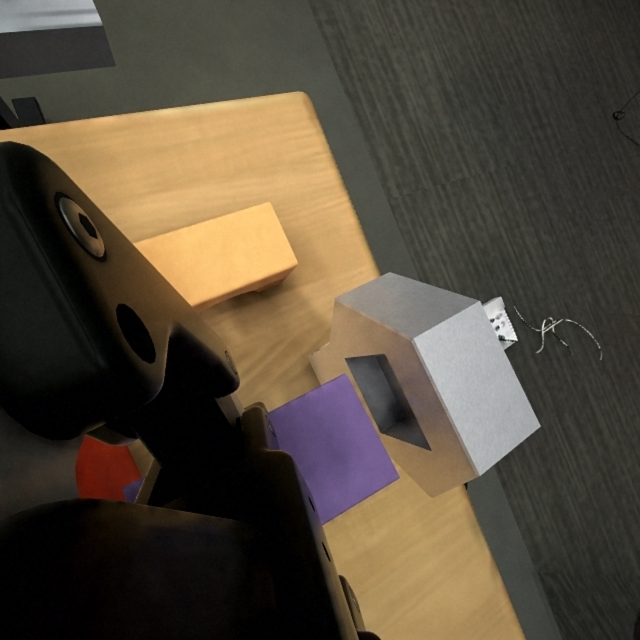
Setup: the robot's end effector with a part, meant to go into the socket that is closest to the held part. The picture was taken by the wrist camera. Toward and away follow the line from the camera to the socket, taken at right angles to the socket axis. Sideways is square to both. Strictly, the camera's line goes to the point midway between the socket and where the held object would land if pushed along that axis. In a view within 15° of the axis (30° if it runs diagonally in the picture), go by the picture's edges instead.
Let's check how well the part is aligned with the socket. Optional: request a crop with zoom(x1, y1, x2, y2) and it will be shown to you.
zoom(270, 270, 540, 540)
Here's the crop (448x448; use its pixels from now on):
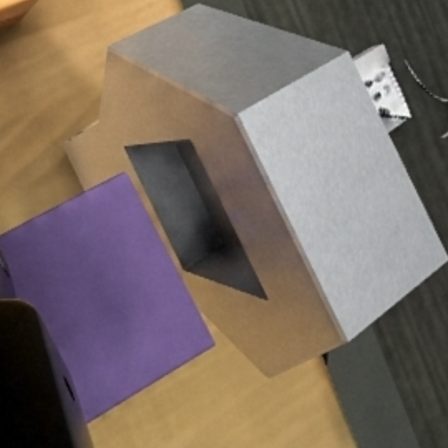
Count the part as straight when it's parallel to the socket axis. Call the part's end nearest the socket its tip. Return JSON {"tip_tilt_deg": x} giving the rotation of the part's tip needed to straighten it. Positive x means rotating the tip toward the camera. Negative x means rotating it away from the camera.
{"tip_tilt_deg": -7}
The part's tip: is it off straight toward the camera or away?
Toward, by 7°.
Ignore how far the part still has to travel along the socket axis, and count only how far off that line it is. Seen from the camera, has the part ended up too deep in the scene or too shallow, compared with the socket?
Too shallow
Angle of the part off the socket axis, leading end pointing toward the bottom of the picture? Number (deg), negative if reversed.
+3
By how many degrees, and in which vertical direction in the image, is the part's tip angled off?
3° down
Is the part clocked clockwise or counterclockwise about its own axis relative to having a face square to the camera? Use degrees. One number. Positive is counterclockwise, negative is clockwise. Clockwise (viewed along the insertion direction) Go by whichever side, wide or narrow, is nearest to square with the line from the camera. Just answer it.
-7
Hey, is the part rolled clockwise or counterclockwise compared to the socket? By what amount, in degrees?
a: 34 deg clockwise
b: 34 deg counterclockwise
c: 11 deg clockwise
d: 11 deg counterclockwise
d
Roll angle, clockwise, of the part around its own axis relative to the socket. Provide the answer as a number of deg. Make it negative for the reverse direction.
-11
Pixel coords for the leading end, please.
[149, 252]
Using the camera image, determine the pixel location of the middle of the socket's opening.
[186, 213]
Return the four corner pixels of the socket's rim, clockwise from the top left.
[123, 146], [190, 138], [269, 301], [183, 270]
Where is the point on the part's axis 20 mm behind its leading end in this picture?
[70, 295]
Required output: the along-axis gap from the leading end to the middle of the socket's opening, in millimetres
14.0 mm
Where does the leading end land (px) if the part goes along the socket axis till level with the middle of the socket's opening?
[197, 221]
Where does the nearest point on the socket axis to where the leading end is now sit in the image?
[139, 242]
